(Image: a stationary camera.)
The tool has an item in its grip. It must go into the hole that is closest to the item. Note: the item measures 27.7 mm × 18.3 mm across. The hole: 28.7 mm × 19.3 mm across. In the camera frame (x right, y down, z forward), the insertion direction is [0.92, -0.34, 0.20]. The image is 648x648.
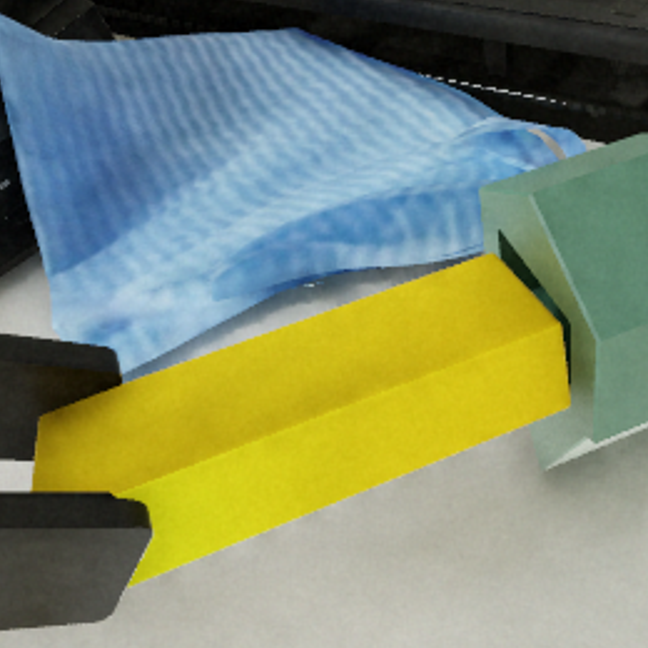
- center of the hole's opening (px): (533, 310)
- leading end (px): (532, 325)
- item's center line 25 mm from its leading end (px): (401, 375)
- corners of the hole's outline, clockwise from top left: (497, 226), (570, 323), (570, 398), (503, 300)
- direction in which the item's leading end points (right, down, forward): [0.92, -0.34, 0.20]
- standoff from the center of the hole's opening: 2.3 mm
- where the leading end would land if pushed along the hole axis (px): (543, 321)
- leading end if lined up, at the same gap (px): (522, 314)
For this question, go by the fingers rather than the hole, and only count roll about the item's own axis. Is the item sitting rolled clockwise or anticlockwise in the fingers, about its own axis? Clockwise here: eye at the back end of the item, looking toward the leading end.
anticlockwise
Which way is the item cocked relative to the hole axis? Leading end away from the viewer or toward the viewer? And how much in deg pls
0.0 deg
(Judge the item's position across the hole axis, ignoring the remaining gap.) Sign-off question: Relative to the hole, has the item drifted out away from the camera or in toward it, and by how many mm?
In toward the camera, 3.6 mm
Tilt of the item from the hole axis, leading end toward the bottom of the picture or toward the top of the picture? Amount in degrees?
0.2 deg up
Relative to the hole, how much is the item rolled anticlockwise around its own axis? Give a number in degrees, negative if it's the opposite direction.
10.8
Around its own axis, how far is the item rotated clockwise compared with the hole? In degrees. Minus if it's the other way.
-10.8
